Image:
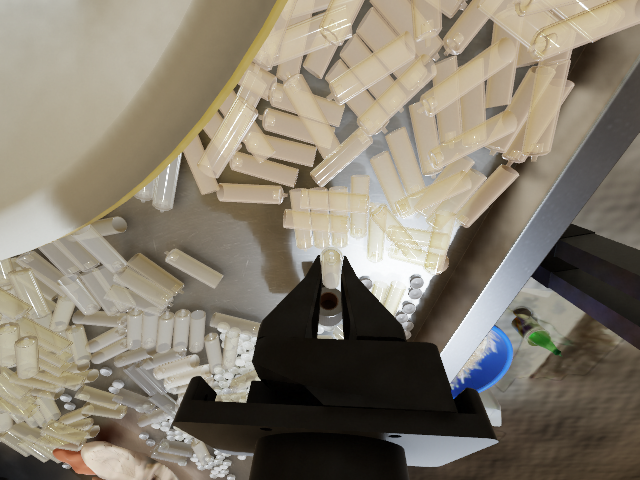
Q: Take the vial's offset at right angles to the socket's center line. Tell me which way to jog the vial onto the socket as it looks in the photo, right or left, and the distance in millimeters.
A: Left, 2 millimeters
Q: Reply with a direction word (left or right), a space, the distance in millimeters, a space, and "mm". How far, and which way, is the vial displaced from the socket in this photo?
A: right 2 mm
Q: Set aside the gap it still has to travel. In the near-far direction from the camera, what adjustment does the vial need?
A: Move it nearer the camera.
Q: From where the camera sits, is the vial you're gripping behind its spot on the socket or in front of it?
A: Behind
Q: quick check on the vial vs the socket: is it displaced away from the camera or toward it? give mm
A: away from the camera, 7 mm
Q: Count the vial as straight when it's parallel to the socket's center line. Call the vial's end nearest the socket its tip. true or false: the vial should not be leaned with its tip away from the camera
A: true
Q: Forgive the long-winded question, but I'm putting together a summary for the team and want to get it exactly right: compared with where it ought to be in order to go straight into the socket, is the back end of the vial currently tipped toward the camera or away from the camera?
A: Toward
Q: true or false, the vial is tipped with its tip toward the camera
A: false
